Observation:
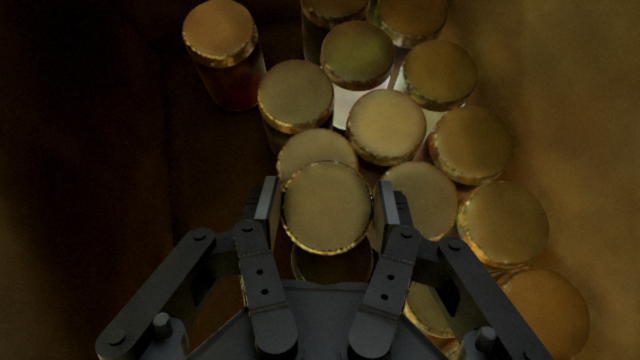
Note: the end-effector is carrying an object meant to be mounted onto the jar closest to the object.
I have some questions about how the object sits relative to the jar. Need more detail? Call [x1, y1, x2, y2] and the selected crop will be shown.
[180, 90, 450, 360]
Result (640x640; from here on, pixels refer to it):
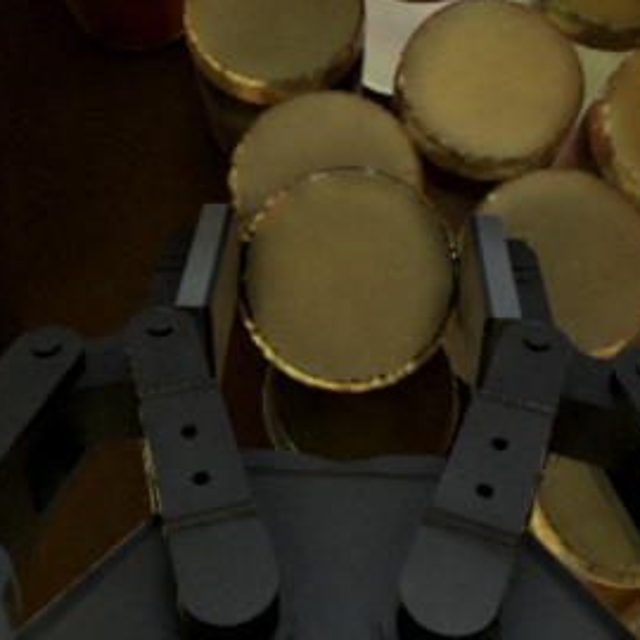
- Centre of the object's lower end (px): [348, 279]
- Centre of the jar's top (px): [363, 385]
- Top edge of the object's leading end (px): [348, 170]
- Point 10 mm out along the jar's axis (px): [364, 379]
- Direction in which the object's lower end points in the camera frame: [0.01, 0.16, 0.99]
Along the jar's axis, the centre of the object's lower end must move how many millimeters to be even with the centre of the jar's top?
Unclear when looking along the axis: roughly 0 to 18 mm. A look from the side would help.
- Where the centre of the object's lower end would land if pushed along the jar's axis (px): [347, 293]
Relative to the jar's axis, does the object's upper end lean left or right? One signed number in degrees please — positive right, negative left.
-1
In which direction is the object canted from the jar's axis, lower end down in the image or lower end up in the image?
Up
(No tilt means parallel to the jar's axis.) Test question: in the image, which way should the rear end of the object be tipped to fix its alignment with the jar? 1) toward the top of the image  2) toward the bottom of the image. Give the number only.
1
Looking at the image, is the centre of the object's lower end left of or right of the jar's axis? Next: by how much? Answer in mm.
Left, 3.7 mm
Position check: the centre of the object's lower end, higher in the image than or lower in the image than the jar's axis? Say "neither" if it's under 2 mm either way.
Higher
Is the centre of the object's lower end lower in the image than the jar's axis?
No
